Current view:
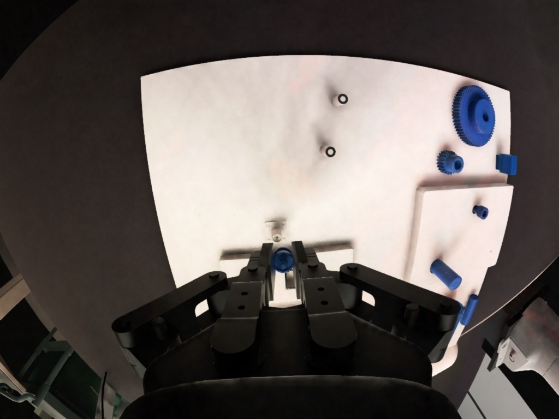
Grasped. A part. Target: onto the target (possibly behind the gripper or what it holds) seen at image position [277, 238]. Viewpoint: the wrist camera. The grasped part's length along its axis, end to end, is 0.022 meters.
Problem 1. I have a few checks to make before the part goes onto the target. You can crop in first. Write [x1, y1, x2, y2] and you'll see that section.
[240, 210, 340, 310]
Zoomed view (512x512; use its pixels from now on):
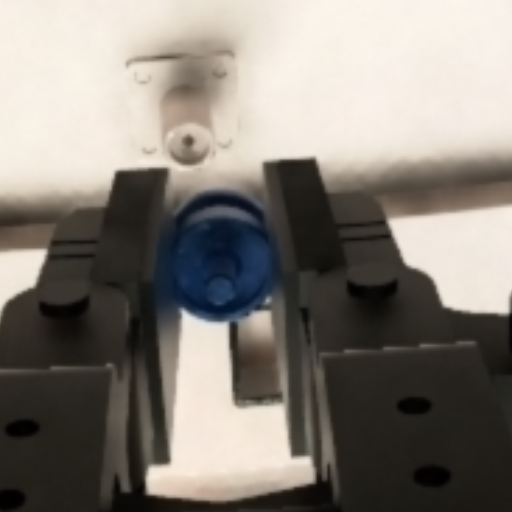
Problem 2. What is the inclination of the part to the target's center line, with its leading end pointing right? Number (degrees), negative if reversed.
3
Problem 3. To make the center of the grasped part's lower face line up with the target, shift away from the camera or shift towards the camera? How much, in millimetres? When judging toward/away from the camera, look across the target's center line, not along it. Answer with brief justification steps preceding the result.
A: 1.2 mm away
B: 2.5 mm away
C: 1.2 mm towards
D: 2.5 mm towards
Leading end at (221, 237), target at (189, 147)
Gap along the axis ≈ 24.5 mm
Pushed straight on, it lands at (209, 159)
Its miss has a component of 15.1 px away from the camera
Scale that way ≈ 6.01 px/mm
Offset = 15.1 / 6.01 = 2.5 mm
Answer: D
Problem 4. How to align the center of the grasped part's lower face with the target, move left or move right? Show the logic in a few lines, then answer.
Leading end at (221, 237), target at (189, 147)
Gap along the axis ≈ 24.5 mm
Pushed straight on, it lands at (209, 159)
Its miss has a component of 17.8 px right
Scale that way ≈ 6.66 px/mm
Offset = 17.8 / 6.66 = 2.7 mm
Answer: Left
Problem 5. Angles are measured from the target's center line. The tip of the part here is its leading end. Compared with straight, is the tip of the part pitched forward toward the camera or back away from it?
The tip is pitched back away from the camera.
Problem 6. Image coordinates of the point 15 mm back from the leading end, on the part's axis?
(221, 270)
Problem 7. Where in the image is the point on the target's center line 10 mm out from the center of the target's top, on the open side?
(193, 176)
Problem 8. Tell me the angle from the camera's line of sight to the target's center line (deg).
25
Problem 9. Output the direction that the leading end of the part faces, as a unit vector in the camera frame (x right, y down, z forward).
[0.01, -0.08, 1.00]
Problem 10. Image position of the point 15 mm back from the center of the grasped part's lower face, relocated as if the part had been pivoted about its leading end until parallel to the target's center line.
(231, 295)
